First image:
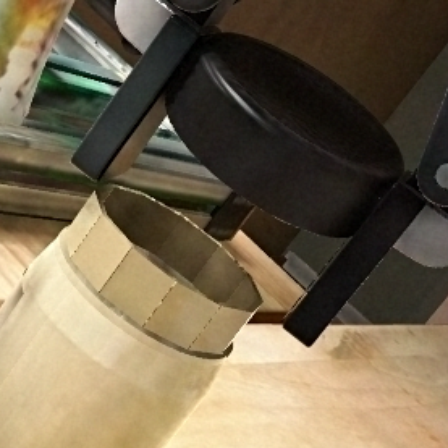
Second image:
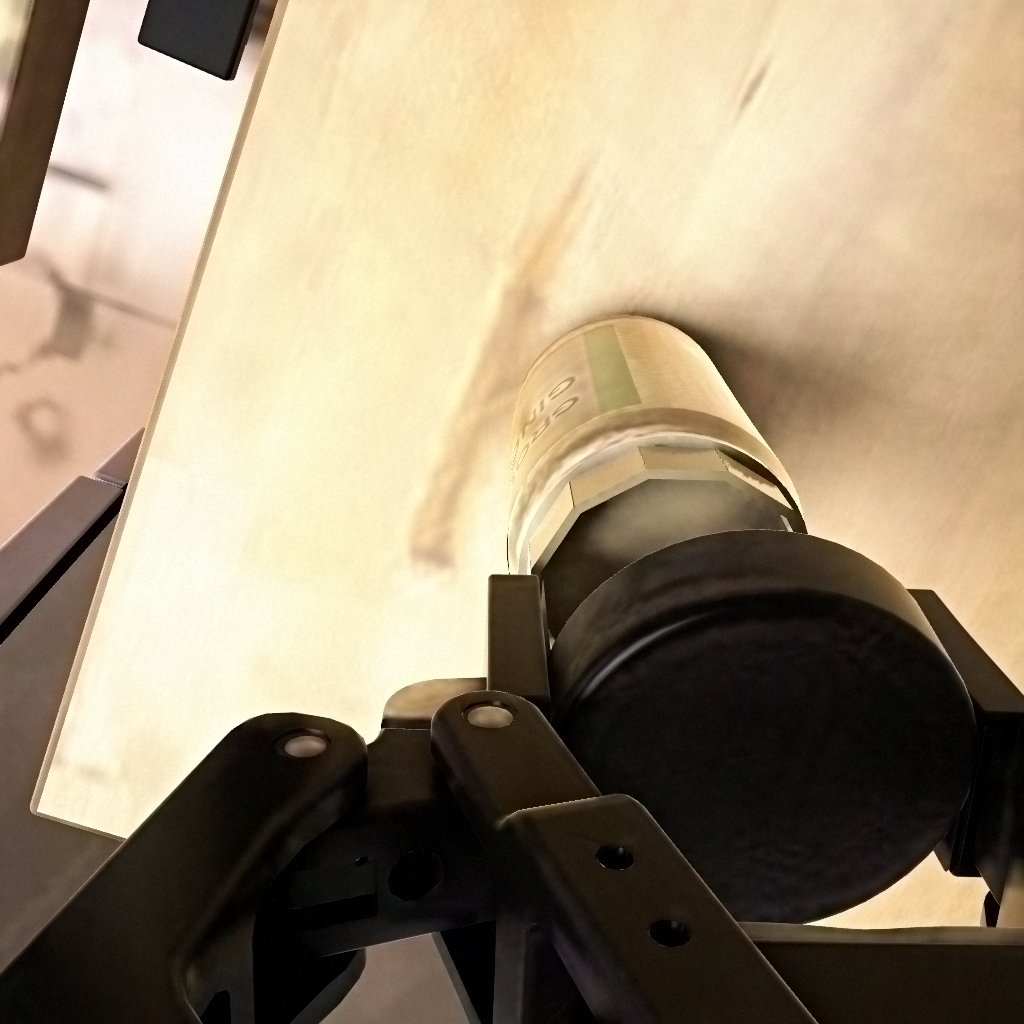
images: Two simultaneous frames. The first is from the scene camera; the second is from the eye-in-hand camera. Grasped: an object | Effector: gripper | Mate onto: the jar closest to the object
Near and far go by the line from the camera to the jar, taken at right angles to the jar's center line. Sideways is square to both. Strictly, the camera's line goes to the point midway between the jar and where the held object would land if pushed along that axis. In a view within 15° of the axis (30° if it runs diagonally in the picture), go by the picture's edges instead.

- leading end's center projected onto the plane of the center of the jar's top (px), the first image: x=193, y=257

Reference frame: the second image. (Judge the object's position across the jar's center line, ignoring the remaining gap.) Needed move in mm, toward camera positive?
2 mm

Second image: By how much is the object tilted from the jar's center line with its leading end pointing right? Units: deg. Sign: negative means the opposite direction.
3

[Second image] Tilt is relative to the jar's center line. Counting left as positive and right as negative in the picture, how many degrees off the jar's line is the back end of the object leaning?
3°
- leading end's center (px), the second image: x=736, y=700
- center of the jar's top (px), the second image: x=675, y=610

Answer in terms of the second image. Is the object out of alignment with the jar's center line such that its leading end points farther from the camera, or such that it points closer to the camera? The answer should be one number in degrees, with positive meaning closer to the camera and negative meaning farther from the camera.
7

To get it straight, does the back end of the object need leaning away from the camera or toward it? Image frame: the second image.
Toward the camera
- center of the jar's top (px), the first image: x=179, y=246
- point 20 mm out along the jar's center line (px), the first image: x=234, y=170
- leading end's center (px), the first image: x=264, y=161
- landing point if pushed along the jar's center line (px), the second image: x=702, y=613
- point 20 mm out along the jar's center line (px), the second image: x=697, y=676
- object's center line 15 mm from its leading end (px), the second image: x=760, y=780
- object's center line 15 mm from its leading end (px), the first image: x=307, y=103
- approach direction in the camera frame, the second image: [-0.01, -0.34, 0.94]
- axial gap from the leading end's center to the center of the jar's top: 25 mm
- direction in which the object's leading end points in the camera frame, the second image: [-0.01, -0.45, 0.89]
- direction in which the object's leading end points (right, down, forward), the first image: [-0.50, 0.73, 0.47]

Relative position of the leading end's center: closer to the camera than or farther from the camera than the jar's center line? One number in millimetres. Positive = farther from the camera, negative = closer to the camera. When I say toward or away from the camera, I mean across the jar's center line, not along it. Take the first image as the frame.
-1
